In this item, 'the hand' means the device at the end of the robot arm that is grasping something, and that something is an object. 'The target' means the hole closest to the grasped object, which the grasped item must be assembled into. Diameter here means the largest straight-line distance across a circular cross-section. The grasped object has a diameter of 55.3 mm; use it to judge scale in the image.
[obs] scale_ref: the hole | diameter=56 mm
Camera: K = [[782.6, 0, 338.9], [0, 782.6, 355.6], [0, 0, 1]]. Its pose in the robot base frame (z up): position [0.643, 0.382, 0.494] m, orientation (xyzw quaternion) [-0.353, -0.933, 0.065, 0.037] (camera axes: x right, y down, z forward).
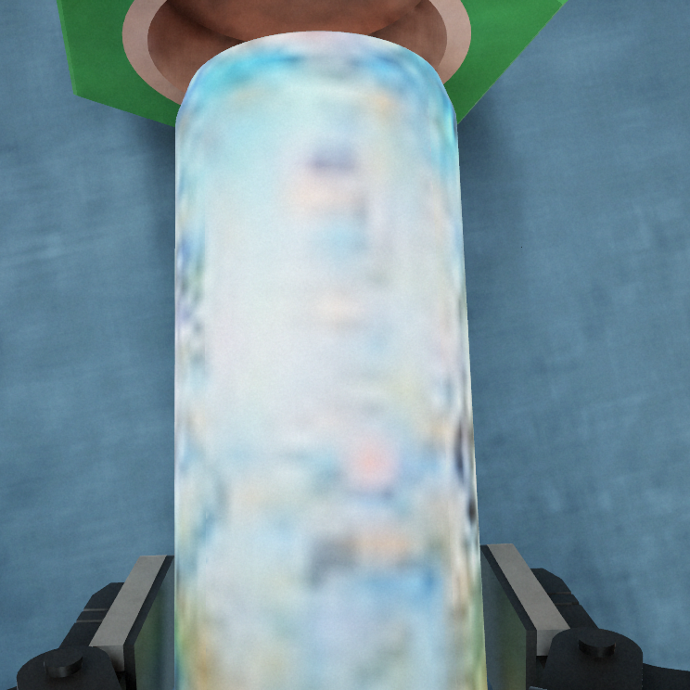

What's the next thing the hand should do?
Move the object 3.1 mm to the left and 9.2 mm toward the viewer. Then slide it straight in.

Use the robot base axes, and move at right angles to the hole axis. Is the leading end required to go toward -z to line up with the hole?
No

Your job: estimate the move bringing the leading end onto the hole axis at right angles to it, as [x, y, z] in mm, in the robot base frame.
[2.4, -2.0, 9.2]

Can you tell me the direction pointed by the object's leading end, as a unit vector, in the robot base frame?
[-0.64, -0.77, 0.00]

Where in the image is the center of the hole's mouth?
(298, 54)

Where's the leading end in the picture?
(316, 99)

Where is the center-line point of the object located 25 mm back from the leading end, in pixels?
(319, 219)

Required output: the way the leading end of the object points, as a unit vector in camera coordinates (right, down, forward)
[-0.03, -0.99, 0.15]

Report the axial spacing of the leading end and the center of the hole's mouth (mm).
4.6

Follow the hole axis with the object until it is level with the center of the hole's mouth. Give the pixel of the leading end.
(315, 77)
